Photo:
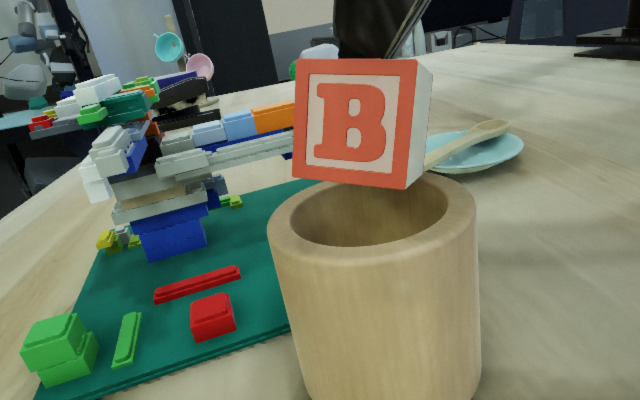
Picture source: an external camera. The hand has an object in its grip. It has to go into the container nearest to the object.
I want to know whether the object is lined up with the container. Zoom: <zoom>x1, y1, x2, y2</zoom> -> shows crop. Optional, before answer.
<zoom>240, 20, 510, 290</zoom>
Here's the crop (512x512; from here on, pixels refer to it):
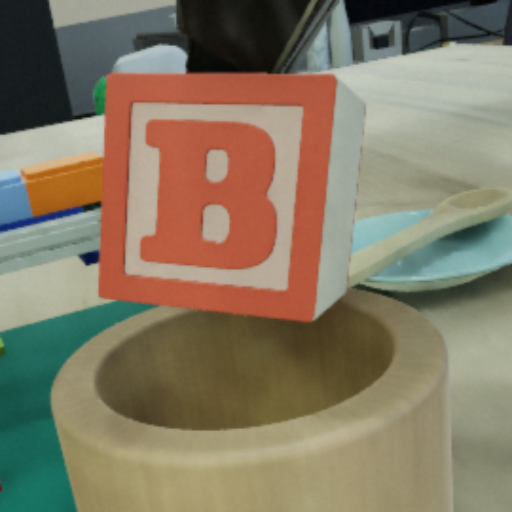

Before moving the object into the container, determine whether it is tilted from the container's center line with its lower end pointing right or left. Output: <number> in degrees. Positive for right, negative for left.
-12.3

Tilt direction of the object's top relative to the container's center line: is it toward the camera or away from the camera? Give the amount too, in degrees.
11.8° away

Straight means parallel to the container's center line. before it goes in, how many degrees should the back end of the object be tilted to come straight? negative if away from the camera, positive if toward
+11.8°

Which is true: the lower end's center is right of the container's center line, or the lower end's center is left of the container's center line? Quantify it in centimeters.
0.0 cm
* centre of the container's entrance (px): (239, 352)
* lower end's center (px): (231, 295)
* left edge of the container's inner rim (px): (95, 372)
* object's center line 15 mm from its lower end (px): (239, 190)
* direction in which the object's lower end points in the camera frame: [-0.05, 0.98, 0.21]
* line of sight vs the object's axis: 81.7°
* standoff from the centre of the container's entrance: 0.9 cm
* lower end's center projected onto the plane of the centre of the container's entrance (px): (239, 352)
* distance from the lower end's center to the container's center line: 0.0 cm
